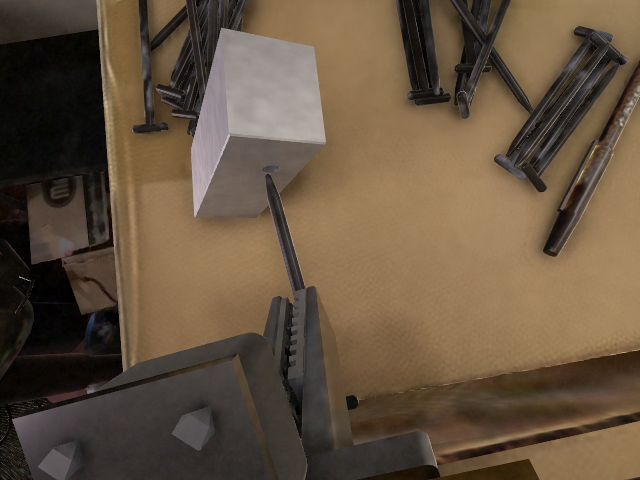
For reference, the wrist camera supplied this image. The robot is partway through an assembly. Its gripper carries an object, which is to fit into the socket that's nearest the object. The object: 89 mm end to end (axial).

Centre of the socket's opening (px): (271, 169)
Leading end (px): (267, 174)
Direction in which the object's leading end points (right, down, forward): [-0.27, -0.96, 0.10]
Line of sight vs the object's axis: 73.3 deg
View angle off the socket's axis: 67.7 deg
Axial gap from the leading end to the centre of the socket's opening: 1.3 mm
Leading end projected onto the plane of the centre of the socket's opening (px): (267, 171)
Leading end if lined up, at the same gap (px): (271, 172)
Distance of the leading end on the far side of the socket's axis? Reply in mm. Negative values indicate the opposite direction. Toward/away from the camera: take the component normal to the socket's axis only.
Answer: 1.5
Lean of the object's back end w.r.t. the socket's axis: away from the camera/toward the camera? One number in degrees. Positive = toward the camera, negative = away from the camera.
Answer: -4.7
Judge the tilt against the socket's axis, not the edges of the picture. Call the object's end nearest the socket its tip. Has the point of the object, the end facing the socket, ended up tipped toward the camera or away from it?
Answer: Toward the camera
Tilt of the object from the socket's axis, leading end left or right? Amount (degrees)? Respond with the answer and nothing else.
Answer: 9.9 deg left
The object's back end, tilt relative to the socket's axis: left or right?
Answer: Right
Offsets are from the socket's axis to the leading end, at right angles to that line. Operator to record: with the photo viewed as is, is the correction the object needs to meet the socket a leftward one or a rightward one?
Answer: Rightward
